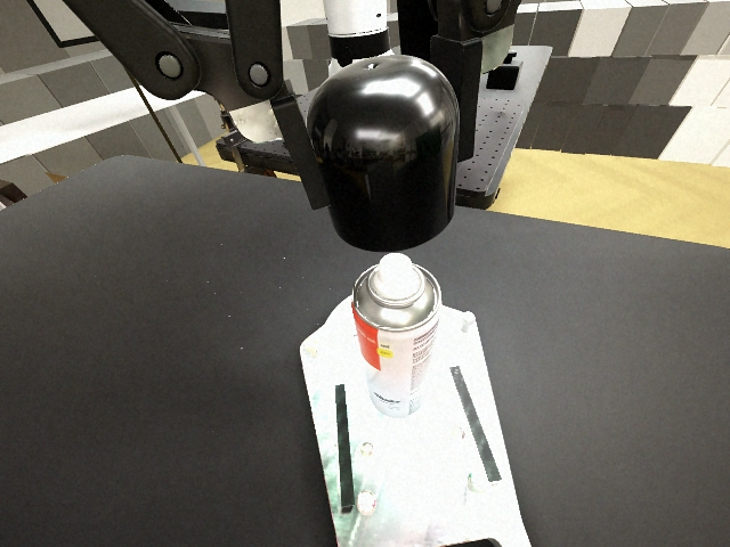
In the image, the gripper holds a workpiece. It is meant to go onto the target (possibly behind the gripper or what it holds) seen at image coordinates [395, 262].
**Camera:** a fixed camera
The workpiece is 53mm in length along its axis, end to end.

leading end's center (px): [391, 208]
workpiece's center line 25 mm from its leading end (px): [383, 154]
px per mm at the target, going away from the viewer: 1.4
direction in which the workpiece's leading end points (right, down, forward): [0.18, 0.63, 0.76]
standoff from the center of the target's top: 31 mm
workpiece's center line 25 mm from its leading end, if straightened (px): [390, 151]
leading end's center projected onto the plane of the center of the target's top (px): [392, 259]
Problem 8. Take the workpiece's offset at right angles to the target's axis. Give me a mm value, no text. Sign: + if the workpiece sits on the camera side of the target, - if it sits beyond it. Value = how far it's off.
-2
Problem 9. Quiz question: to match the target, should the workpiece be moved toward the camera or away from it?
Toward it
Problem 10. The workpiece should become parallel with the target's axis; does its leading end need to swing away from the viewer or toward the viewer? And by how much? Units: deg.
4° toward
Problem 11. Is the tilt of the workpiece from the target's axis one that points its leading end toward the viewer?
no
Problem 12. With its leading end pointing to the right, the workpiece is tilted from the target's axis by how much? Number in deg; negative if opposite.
5
